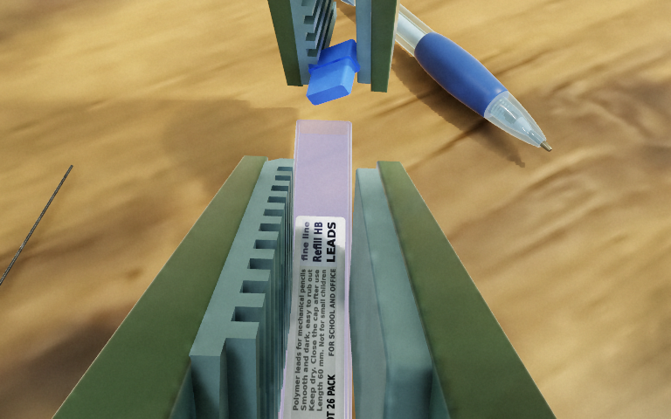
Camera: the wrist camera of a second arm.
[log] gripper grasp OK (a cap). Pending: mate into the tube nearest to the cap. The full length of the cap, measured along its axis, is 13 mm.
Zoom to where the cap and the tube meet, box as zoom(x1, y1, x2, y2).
zoom(270, 40, 420, 190)
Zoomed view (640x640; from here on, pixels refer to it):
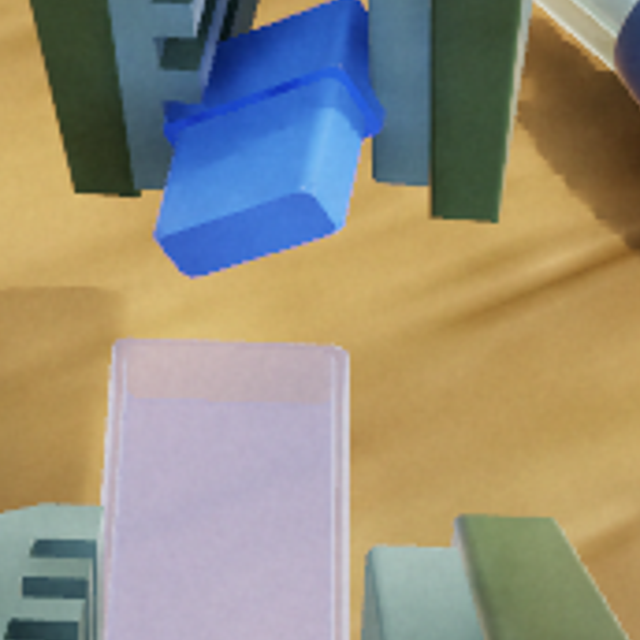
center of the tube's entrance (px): (229, 375)
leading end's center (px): (246, 235)
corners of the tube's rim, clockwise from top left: (124, 343), (336, 351), (331, 406), (125, 398)
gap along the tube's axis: 8.7 mm
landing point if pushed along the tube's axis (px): (242, 374)
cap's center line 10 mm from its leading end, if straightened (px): (250, 89)
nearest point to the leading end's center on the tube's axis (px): (234, 236)
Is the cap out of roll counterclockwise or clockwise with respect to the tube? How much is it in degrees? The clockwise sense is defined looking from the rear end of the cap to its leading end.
clockwise, 33.3°
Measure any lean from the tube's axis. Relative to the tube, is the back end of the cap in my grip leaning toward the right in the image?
Yes
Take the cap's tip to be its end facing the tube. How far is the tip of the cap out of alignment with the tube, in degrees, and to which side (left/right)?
8.4 degrees, left
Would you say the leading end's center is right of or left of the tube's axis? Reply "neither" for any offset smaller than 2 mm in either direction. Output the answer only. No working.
neither
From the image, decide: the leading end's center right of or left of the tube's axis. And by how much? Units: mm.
right, 0.6 mm
